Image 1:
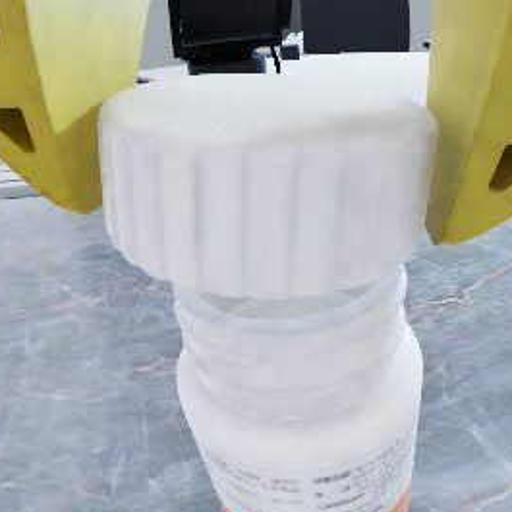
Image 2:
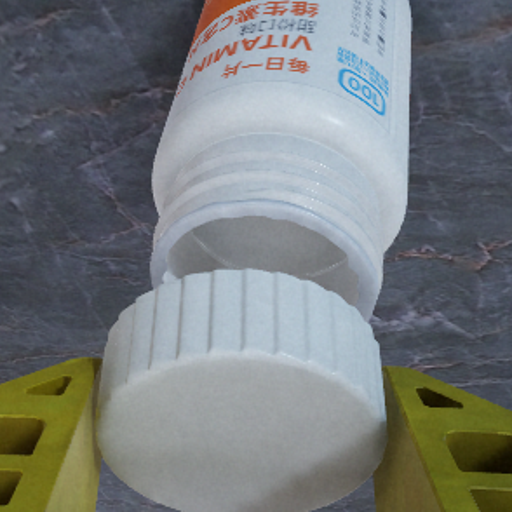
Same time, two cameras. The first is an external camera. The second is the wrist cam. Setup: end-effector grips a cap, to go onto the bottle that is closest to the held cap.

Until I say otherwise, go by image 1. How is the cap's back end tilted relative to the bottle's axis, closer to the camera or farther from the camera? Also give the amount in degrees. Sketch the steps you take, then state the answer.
If it were straight, the cap would be seen about 65° from end-on
It's seen about 66° from end-on
Its back end leans 66 - 65 = 1° farther from the camera, so its leading end points closer to the camera
Answer: farther, 1°
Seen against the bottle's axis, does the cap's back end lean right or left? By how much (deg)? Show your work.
Leading end at (264, 208)
10 mm back along its center line: (267, 135)
If it were straight, that would be at (257, 135)
The difference has a component of 10.2 px right
At about 7.99 px/mm, that's 10.2 / 7.99 = 1.3 mm
Its back end leans asin(1.3 / 10) = 7° that way, so its leading end points left
Answer: right, 7°
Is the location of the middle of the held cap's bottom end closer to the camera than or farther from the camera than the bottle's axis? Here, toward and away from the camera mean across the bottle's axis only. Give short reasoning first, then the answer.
Image 1: leading end at (264, 208), bottle at (285, 255)
Image 2: leading end at (241, 364), bottle at (260, 289)
Let g be the gap along the axis, d the offset away from image 1's camera, and s the offset to the right in image 1
s ≈ -2.2 mm
In image 1 it looks 6.5 mm out along the axis: 0.86 g + 0.51 d + 0.01 s = 6.5
In image 2 it looks 11.8 mm out along the axis: 0.74 g - 0.65 d - 0.14 s = 11.8
Solving: g = 10.8 mm, d = -5.4 mm
Answer: closer
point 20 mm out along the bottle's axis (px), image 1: (273, 128)
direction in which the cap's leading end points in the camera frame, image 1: [-0.10, 0.90, 0.41]
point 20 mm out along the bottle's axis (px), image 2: (243, 392)
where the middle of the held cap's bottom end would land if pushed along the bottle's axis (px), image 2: (250, 311)
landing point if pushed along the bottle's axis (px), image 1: (273, 276)
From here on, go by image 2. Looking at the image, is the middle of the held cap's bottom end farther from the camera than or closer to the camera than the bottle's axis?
farther
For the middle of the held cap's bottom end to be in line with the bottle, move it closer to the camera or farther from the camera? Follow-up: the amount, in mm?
closer, 5.7 mm
